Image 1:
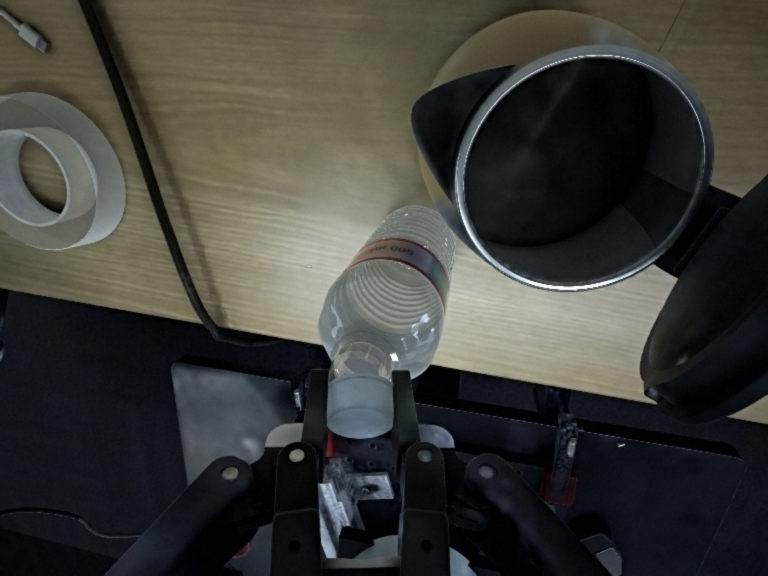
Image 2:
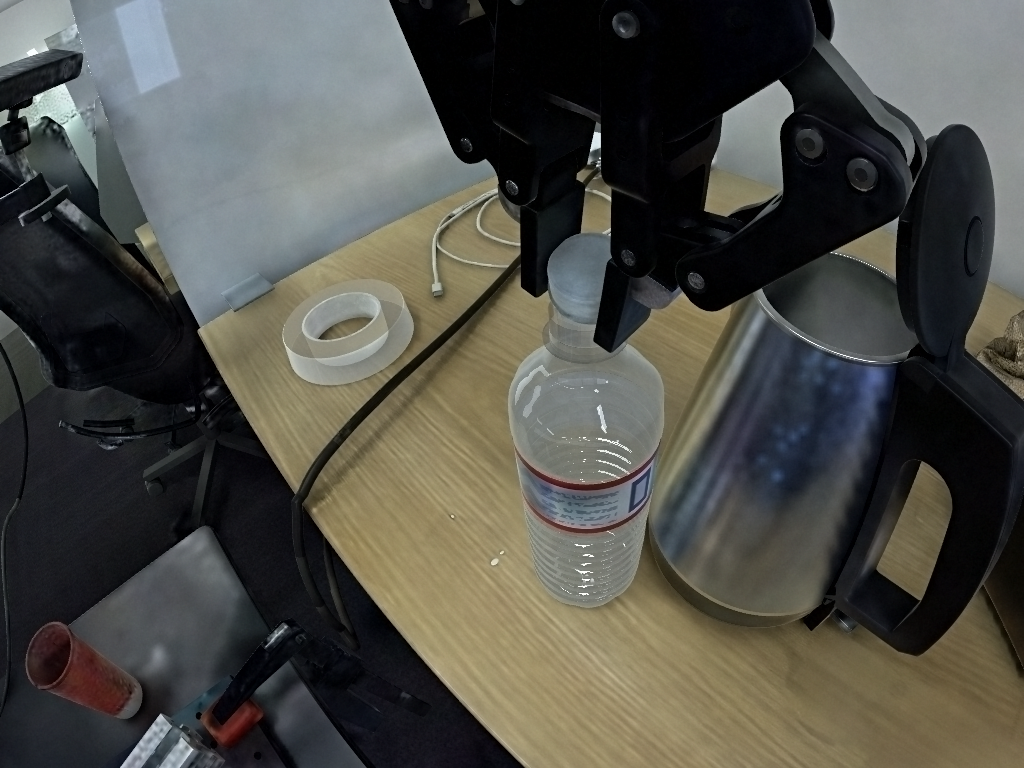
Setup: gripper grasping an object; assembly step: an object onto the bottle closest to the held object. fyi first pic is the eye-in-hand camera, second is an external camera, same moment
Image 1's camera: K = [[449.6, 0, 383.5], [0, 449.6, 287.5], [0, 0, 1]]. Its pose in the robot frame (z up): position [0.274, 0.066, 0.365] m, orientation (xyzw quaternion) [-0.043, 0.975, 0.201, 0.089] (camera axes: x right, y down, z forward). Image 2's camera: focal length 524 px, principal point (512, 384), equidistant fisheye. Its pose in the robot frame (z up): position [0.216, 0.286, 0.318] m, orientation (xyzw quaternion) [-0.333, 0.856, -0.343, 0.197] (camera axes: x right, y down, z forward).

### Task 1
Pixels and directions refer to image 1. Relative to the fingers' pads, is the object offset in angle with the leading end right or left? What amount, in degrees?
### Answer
0 deg

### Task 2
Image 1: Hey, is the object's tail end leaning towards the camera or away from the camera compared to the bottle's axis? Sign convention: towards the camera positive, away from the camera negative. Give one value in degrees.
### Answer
-17

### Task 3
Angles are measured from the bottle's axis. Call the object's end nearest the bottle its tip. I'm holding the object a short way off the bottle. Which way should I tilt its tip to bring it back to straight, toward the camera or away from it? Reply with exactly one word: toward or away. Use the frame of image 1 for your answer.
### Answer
away

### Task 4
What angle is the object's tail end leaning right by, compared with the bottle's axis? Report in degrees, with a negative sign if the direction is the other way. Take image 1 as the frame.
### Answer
18

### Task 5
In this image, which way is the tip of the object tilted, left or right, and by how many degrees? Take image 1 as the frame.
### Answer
Left, 18 degrees
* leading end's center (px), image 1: (360, 394)
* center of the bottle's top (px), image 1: (358, 377)
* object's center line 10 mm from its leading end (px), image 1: (360, 417)
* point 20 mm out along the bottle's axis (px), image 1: (345, 408)
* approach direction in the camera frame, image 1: [0.19, -0.38, 0.90]
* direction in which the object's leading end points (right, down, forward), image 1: [-0.03, -0.70, 0.72]
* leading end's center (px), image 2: (592, 285)
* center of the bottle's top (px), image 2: (584, 307)
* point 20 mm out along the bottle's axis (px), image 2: (583, 256)
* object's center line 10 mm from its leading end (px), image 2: (590, 268)
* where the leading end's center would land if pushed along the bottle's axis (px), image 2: (592, 311)
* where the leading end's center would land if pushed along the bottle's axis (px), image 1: (366, 379)
